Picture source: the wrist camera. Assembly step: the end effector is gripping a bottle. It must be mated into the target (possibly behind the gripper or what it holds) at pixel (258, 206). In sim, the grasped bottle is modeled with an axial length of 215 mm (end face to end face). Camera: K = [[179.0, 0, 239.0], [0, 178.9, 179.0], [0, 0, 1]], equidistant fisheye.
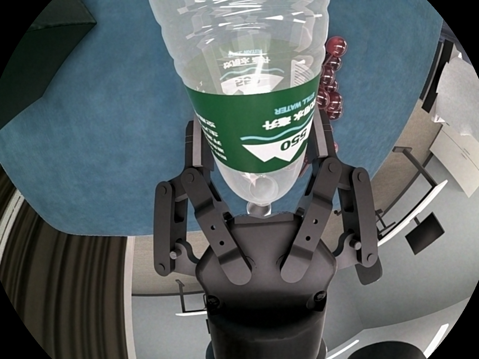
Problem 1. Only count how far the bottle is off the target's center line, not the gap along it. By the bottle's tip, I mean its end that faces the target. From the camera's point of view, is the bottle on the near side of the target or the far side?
The near side.

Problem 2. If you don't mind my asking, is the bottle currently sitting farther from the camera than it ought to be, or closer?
closer

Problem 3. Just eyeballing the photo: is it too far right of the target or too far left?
It's too far right.

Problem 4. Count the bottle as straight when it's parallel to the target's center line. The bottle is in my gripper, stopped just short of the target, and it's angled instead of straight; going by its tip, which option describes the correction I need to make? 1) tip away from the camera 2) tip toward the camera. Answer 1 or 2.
2

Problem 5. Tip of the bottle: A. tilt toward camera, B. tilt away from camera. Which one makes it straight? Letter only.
A

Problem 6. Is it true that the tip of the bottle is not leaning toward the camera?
Yes
